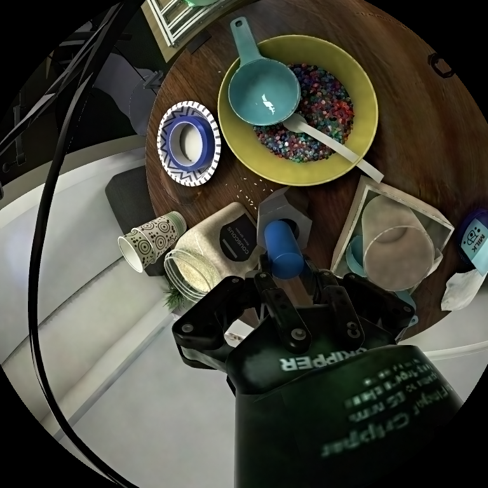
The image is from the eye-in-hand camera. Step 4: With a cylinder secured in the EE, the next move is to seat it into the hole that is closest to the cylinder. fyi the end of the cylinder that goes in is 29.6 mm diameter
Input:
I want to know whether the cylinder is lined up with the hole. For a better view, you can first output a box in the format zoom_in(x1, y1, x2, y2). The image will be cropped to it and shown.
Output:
zoom_in(240, 200, 340, 300)
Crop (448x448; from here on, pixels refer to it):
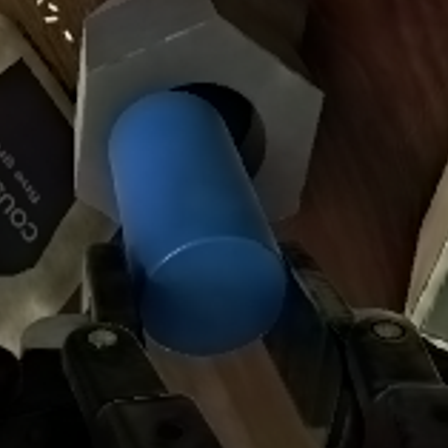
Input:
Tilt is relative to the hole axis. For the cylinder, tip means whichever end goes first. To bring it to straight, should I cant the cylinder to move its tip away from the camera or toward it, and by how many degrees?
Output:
Tip away from the camera, 4°
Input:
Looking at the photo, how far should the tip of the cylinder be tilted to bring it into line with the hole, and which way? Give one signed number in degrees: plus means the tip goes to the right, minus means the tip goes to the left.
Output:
2°
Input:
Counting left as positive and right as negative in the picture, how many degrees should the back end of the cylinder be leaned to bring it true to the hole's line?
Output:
2°
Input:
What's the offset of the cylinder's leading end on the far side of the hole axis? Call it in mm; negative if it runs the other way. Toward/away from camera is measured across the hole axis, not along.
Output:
-3.9
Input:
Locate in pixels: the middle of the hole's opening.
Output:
(199, 147)
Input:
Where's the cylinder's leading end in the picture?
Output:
(168, 144)
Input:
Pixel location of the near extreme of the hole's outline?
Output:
(182, 85)
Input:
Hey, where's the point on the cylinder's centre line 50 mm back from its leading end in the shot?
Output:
(206, 270)
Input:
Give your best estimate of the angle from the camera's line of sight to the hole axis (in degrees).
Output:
28°
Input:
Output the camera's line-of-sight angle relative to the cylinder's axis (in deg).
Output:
31°
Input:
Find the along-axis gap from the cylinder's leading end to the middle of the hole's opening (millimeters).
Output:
1.9 mm
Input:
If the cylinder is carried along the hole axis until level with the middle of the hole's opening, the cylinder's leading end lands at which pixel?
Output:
(167, 140)
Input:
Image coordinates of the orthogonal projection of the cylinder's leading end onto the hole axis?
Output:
(200, 150)
